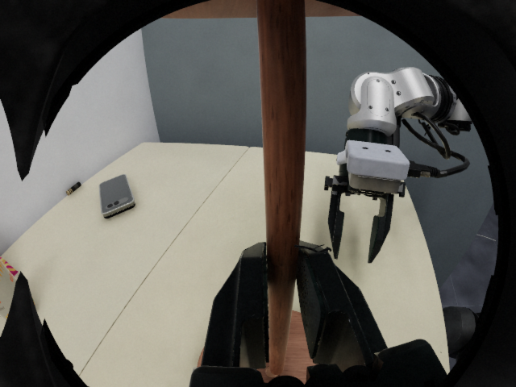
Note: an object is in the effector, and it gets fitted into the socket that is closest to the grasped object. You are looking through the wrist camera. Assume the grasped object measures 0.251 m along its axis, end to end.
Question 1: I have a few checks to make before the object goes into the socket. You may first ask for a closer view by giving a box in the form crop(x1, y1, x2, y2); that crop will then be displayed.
crop(220, 287, 320, 387)
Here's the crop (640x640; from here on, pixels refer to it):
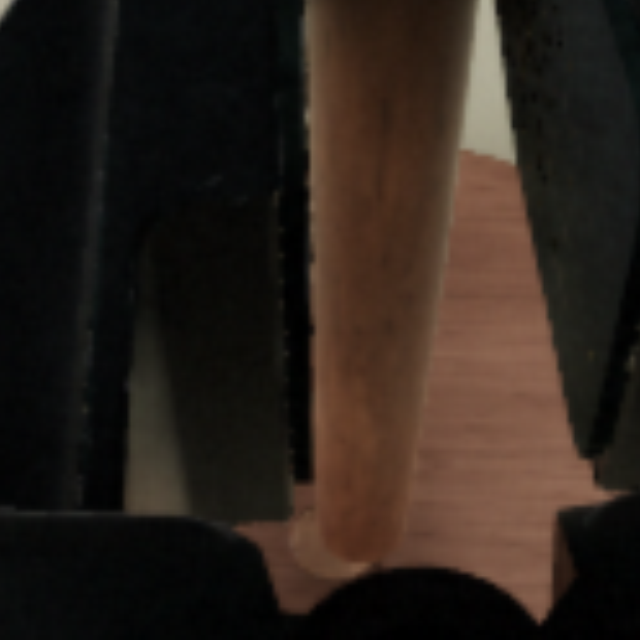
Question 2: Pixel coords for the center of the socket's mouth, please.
(336, 538)
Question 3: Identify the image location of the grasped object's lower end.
(362, 525)
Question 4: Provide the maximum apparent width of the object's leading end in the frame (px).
88 px
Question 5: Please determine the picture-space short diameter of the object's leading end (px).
77 px
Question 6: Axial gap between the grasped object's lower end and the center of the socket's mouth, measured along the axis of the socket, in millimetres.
Hard to tell when looking along the axis: about 0 to 21 mm. A side view would settle it.
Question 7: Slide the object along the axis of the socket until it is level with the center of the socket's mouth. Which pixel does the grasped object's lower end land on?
(359, 549)
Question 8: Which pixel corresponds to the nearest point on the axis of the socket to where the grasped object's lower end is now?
(336, 514)
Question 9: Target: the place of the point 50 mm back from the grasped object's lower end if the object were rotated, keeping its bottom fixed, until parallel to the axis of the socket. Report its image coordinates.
(370, 426)
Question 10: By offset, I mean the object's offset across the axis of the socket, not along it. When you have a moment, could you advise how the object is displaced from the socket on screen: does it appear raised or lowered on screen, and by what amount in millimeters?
Lowered, 1.9 mm
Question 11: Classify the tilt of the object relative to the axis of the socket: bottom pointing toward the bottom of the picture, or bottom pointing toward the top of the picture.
Down
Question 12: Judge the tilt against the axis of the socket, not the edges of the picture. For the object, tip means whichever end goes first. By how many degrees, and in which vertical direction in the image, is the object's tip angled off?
3° down
